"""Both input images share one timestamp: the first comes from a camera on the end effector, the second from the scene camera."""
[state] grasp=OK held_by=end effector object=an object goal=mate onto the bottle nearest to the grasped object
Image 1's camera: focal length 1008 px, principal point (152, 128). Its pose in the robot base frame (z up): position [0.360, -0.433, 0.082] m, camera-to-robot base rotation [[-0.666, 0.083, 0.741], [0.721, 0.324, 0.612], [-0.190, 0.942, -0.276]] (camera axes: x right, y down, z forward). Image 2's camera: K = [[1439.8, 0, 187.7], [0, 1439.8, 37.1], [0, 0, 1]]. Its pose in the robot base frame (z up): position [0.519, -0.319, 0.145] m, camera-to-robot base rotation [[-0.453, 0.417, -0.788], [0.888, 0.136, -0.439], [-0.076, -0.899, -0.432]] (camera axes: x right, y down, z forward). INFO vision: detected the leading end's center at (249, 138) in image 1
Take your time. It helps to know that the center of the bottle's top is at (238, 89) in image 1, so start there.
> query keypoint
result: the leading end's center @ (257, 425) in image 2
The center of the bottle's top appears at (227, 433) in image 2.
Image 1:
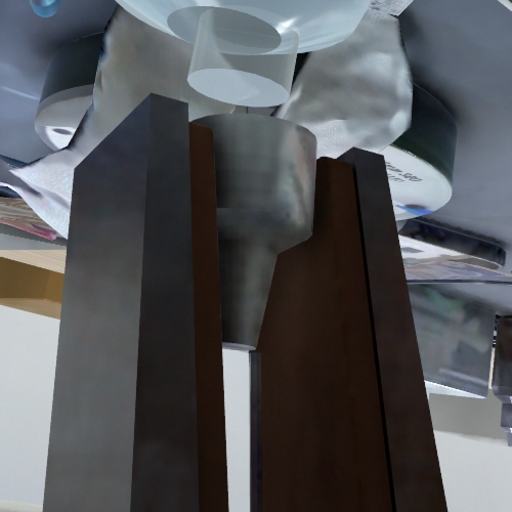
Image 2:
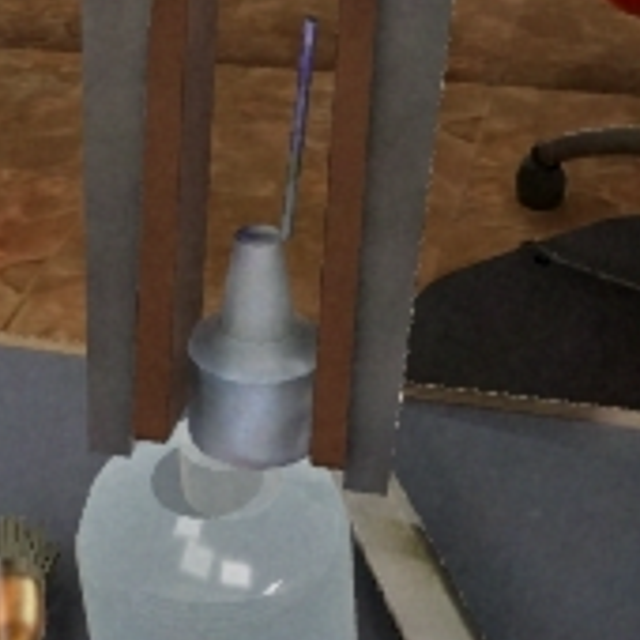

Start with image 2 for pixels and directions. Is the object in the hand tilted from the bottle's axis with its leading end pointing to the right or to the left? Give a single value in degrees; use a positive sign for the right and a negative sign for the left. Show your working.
Leading end at (257, 425)
30 mm back along its center line: (258, 129)
If it were straight, that would be at (237, 145)
The difference has a component of 22.7 px to the right
At about 11.84 px/mm, that's 22.7 / 11.84 = 1.9 mm
Its back end leans asin(1.9 / 30) = 4° that way, so its leading end points to the left
Final answer: -4

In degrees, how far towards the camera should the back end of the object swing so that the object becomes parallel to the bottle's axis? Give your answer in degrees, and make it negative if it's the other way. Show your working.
If it were straight, the object would be seen about 49° from end-on
It's seen about 54° from end-on
Its back end leans 54 - 49 = 5° further from the camera, so its leading end points nearer to the camera
Final answer: 5

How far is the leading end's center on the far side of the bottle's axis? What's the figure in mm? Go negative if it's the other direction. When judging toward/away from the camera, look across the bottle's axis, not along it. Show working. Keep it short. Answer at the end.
Image 2: leading end at (257, 425), bottle at (227, 433)
Image 1: leading end at (249, 138), bottle at (238, 89)
Let g be the gap along the axis, d the offset away from image 2's camera, and s the offset to the right in image 2
s ≈ 2.8 mm
In image 2 it looks 0.5 mm out along the axis: 0.75 g + 0.66 d - 0.01 s = 0.5
In image 1 it looks 4.5 mm out along the axis: 0.94 g - 0.31 d + 0.09 s = 4.5
Solving: g = 3.5 mm, d = -3.2 mm
Final answer: -3.2

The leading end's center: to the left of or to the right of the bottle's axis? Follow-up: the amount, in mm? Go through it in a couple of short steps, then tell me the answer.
Leading end at (257, 425), bottle at (227, 433)
Gap along the axis ≈ 3.4 mm
Pushed straight on, it lands at (259, 454)
Its miss has a component of 29.8 px to the right
Scale that way ≈ 10.56 px/mm
Offset = 29.8 / 10.56 = 2.8 mm
Final answer: 2.8 mm right

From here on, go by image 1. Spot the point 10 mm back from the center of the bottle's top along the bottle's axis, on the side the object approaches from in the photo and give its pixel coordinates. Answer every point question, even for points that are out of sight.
(219, 192)

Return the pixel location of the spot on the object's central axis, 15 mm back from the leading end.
(237, 293)

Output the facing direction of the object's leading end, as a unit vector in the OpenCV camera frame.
[0.11, -0.93, 0.35]

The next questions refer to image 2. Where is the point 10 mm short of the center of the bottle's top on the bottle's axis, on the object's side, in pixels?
(220, 349)

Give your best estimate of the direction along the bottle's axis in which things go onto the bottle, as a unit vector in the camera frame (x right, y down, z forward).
[0.08, 0.90, 0.43]

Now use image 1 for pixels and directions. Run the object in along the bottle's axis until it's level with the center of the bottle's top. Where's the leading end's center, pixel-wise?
(254, 105)

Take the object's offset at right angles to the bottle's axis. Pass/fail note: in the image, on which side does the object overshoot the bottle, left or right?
Right

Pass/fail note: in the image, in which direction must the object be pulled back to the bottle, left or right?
Left
